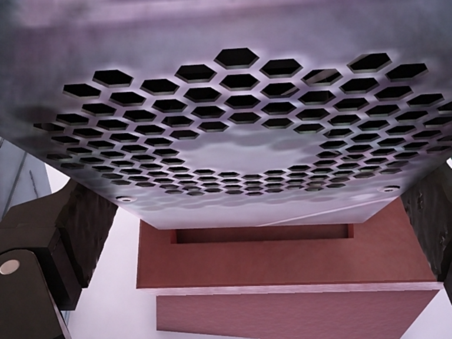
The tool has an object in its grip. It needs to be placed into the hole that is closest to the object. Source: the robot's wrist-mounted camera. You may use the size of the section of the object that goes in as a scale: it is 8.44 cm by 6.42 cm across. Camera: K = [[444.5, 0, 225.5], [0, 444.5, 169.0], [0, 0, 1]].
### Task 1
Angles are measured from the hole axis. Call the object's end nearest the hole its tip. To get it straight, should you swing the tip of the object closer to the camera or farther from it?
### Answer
closer

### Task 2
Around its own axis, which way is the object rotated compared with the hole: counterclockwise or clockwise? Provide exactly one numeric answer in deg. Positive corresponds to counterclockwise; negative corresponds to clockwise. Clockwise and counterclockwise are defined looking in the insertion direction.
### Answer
0

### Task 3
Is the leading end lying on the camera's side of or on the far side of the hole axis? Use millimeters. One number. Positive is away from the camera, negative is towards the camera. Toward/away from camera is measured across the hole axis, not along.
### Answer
0

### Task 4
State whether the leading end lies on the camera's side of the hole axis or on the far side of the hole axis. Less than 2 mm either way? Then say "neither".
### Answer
neither

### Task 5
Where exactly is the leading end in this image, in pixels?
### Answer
(255, 152)

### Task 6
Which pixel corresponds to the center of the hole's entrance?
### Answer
(257, 174)

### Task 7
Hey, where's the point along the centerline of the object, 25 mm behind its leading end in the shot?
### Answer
(254, 131)

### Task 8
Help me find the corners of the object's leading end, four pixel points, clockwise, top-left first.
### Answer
(161, 89), (347, 78), (362, 223), (158, 229)

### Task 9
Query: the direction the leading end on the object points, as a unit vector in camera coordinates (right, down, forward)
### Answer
[0.09, 0.27, 0.96]

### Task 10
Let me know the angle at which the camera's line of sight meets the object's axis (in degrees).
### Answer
18

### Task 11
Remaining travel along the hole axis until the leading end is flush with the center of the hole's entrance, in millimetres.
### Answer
27 mm

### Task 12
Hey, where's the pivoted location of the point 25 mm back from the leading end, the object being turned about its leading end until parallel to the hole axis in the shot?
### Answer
(253, 126)

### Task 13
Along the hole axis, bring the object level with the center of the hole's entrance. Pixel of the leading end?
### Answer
(258, 174)
